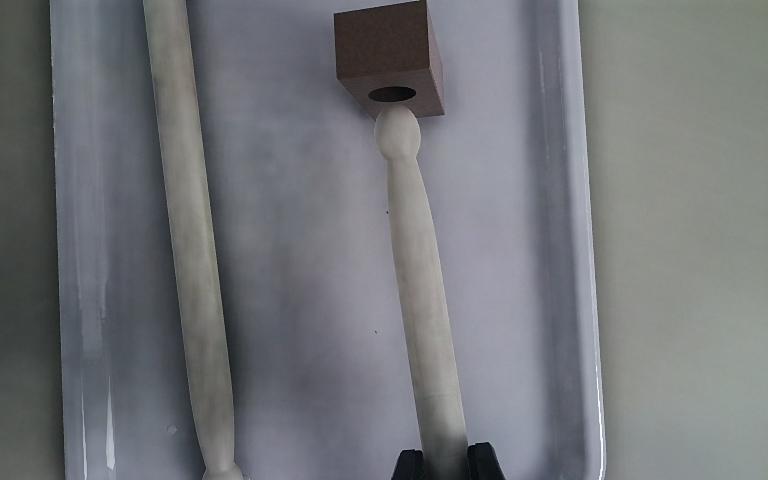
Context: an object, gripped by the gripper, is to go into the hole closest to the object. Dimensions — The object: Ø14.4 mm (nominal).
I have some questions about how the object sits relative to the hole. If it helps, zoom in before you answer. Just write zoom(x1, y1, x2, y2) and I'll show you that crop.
zoom(230, 0, 490, 260)
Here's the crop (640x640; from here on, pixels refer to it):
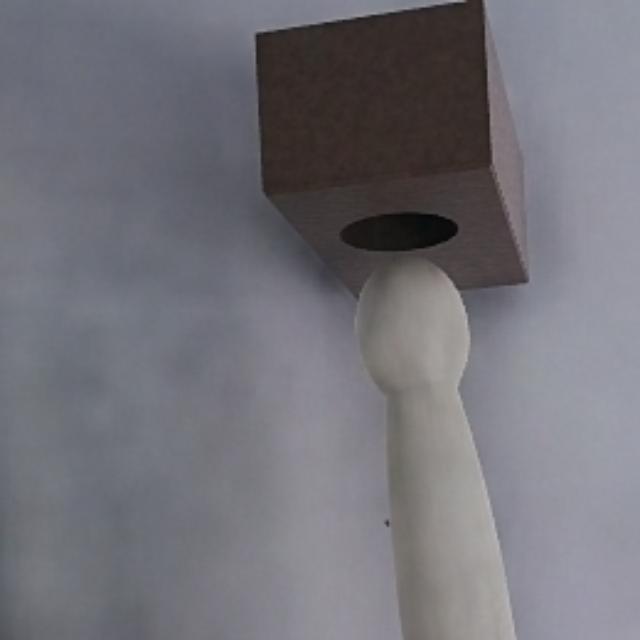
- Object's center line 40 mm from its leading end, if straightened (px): [416, 570]
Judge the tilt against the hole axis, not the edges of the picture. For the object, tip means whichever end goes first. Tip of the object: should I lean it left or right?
Right.
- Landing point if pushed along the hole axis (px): [399, 227]
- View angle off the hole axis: 72°
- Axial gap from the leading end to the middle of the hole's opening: 0.40 cm
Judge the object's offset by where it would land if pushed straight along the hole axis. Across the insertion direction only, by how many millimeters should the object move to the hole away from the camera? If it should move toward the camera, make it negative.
+2.3 mm
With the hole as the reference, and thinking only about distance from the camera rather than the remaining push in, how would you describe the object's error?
Closer to the camera than the target
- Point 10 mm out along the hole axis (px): [403, 309]
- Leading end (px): [400, 257]
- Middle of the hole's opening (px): [399, 233]
